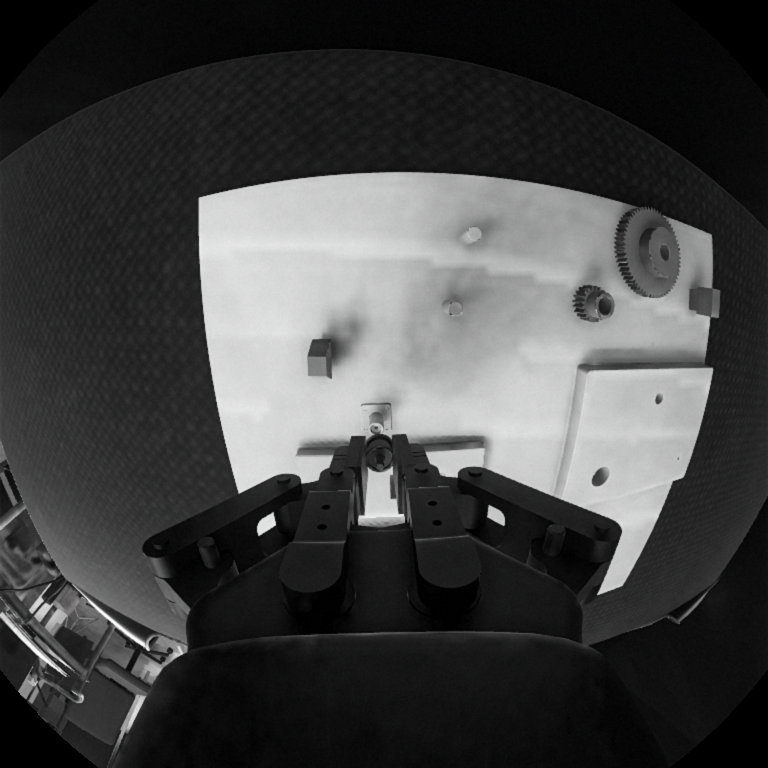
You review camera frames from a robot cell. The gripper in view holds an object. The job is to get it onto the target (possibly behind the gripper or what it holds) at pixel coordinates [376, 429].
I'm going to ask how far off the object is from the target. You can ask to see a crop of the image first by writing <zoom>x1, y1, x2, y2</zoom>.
<zoom>340, 390, 440, 490</zoom>
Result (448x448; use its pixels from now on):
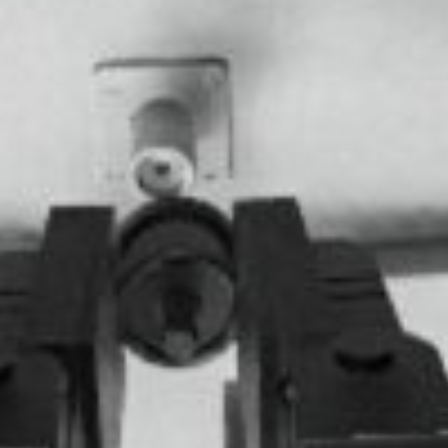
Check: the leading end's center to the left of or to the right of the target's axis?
right
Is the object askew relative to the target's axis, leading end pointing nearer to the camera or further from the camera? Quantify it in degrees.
4° further
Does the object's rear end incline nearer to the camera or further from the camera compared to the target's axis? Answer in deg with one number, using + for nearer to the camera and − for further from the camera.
4
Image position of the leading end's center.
(176, 254)
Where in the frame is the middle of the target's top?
(162, 176)
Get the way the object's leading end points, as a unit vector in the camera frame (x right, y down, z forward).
[-0.02, -0.22, 0.97]
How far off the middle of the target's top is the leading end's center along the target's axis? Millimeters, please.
17.0 mm
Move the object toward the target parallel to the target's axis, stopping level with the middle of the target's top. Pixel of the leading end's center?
(175, 189)
